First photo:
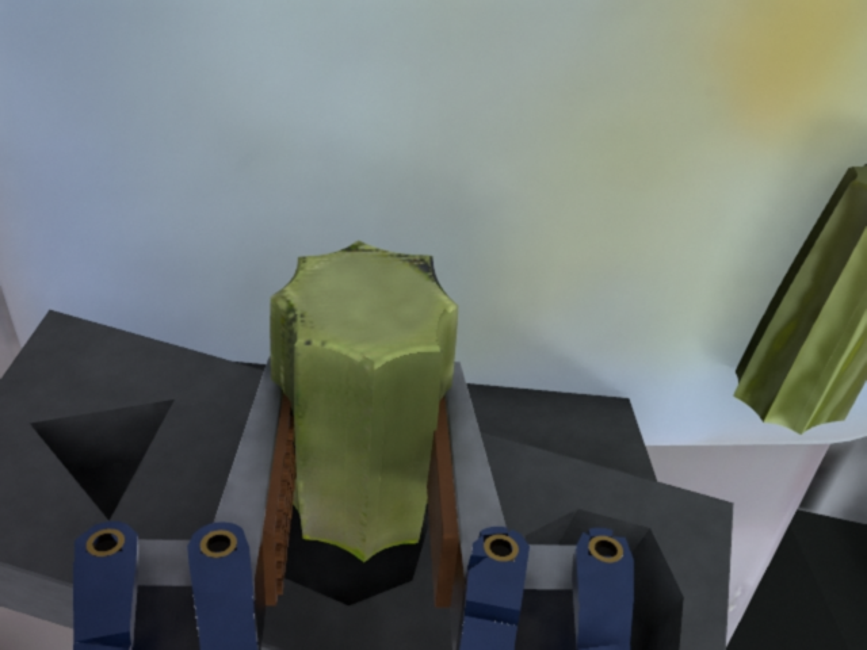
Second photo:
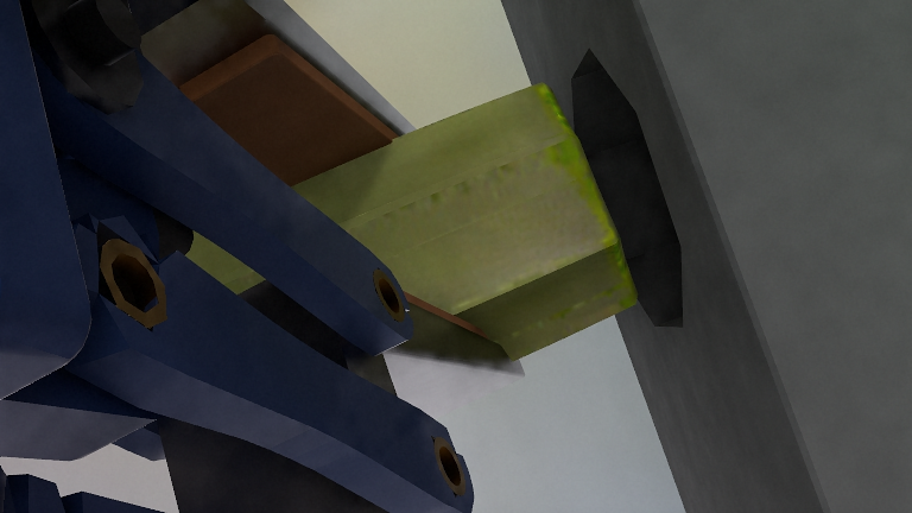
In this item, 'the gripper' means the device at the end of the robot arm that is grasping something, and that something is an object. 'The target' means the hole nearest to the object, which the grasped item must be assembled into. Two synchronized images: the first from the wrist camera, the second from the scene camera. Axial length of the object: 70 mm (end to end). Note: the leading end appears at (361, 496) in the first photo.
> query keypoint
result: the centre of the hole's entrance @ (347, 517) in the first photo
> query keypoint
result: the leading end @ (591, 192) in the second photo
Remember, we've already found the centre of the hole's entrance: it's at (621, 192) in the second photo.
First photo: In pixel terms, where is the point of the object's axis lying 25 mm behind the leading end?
(364, 436)
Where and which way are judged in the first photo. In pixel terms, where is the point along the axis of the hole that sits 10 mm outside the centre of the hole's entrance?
(348, 500)
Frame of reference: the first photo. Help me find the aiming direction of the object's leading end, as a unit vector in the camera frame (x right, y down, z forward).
[-0.08, 0.72, 0.69]
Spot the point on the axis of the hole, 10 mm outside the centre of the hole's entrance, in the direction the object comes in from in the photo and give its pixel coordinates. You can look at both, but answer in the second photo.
(561, 212)
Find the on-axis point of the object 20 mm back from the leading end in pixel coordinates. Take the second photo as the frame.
(476, 240)
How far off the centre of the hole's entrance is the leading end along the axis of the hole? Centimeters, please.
0.33 cm
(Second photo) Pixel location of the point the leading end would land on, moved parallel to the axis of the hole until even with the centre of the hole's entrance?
(609, 185)
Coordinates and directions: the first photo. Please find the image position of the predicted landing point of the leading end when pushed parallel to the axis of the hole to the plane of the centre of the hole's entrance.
(361, 502)
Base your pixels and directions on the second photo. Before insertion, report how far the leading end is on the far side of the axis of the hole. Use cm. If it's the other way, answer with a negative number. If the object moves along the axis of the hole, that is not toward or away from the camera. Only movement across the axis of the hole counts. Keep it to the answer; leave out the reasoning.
0.52
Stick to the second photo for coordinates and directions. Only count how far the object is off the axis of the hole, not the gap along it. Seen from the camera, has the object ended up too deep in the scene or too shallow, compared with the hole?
Too deep
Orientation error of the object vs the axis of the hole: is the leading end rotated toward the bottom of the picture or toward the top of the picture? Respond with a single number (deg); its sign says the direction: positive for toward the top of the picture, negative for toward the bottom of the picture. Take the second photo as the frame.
4.2
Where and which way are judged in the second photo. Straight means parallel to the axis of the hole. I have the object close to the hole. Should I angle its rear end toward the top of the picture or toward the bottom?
Top
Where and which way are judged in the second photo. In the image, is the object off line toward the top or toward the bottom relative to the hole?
Toward the top
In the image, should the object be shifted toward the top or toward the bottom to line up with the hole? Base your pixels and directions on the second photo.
Toward the bottom
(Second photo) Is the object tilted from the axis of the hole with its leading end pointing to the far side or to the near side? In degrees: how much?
8.5° to the near side
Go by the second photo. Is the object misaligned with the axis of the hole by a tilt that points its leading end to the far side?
No
